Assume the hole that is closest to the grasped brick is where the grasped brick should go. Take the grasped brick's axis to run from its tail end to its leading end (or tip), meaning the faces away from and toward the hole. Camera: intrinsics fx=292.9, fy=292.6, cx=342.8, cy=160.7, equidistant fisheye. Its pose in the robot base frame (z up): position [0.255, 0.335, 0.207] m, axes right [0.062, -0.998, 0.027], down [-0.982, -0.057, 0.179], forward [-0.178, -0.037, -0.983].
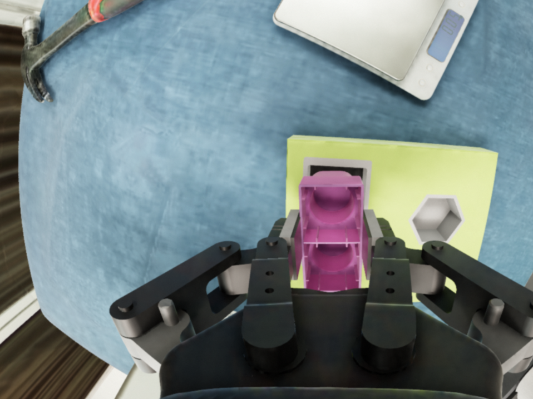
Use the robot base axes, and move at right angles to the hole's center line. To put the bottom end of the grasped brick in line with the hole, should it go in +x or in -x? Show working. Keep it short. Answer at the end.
Move right ≈ 1.3 mm, along [0.04, -1.00, 0.00]
Move away from the camera ≈ 3.2 mm, along [-1.00, -0.04, 0.00]
x: 1.3 × 0.04 + 3.2 × -1.0 = -3.1 mm
So: -x

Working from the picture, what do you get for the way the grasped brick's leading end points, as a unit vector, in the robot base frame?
[0.00, 0.00, -1.00]

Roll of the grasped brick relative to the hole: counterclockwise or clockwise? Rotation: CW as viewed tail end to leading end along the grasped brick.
Counterclockwise

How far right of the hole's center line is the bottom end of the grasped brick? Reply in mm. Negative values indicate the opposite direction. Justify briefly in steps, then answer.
Leading end at (332, 216), hole at (334, 217)
Gap along the axis ≈ 7.0 mm
Pushed straight in, it lands at (332, 212)
Its miss has a component of 2.0 px left
Scale that way ≈ 1.53 px/mm
Offset = 2.0 / 1.53 = 1.3 mm
So: -1.3

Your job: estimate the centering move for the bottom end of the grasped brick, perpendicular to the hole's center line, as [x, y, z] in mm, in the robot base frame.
[-3.1, -1.5, 0.0]

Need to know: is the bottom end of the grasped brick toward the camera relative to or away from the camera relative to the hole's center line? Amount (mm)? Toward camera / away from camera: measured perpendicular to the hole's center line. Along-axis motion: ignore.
Toward, 3.2 mm

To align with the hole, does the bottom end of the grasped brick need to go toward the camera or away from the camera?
Away

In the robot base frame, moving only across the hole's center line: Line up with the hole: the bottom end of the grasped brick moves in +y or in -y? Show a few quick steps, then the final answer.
Move right ≈ 1.3 mm, along [0.04, -1.00, 0.00]
Move away from the camera ≈ 3.2 mm, along [-1.00, -0.04, 0.00]
y: 1.3 × -1.0 + 3.2 × -0.04 = -1.4 mm
So: -y
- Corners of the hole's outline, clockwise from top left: (307, 164), (367, 168), (358, 263), (305, 260)
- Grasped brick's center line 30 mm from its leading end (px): (331, 236)
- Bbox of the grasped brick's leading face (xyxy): [309, 170, 355, 257]
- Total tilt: 0 degrees
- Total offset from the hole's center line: 3.4 mm
